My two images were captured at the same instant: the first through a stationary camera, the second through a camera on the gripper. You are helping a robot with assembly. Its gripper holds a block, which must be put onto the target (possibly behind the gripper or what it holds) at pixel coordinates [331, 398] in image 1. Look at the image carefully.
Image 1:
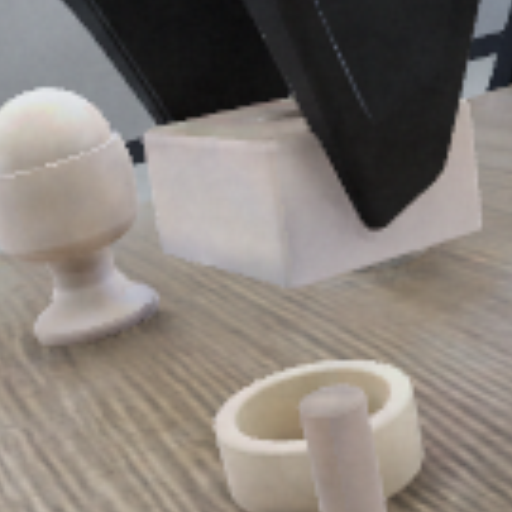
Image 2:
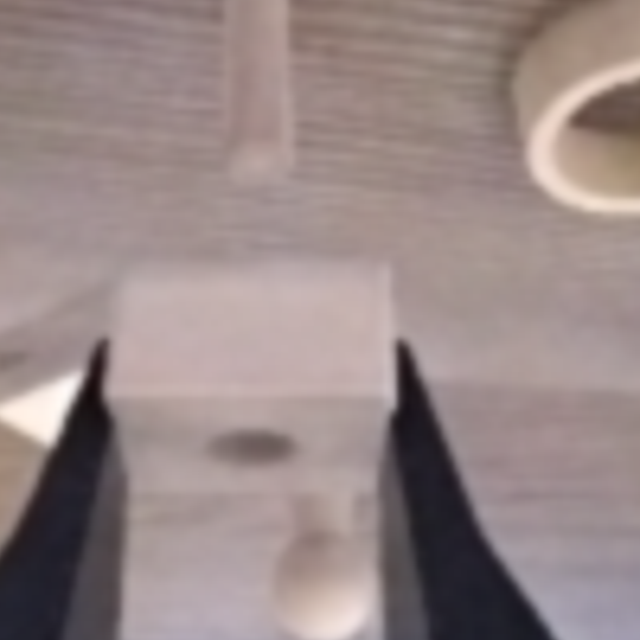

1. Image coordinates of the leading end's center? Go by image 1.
(316, 240)
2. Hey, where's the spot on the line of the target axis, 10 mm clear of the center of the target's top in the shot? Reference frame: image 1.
(315, 326)
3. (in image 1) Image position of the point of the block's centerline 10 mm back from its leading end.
(305, 159)
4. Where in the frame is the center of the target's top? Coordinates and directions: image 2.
(258, 166)
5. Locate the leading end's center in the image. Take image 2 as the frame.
(253, 318)
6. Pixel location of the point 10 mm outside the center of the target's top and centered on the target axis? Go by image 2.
(259, 231)
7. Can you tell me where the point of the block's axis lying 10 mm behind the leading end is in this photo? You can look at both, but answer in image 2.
(253, 399)
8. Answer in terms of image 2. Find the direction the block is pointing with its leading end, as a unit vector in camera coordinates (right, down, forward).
[-0.01, -0.80, 0.60]
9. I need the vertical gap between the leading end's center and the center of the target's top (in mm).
21
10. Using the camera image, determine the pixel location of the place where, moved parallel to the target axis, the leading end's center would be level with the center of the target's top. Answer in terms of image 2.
(252, 178)
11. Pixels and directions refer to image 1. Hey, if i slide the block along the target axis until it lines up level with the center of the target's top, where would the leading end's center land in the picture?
(349, 392)
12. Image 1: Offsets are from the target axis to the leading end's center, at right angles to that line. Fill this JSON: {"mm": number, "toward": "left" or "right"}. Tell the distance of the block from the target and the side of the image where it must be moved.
{"mm": 2, "toward": "left"}
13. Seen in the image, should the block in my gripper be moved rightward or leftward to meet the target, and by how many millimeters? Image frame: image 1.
Leftward, 2 mm
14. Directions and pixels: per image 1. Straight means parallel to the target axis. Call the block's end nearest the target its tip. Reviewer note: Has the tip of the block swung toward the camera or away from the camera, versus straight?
The tip has swung 2.6° toward the camera.
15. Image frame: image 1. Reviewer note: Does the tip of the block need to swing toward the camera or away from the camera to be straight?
The tip needs to swing 2.6° away from the camera.
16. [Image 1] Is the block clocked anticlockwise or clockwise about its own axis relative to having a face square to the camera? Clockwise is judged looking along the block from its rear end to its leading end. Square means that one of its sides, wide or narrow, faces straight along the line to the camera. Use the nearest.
anticlockwise
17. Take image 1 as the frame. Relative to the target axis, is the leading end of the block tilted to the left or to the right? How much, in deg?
5.3° left
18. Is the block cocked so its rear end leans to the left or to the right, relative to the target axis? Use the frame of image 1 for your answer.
right
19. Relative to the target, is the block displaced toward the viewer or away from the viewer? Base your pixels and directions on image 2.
Away from the viewer
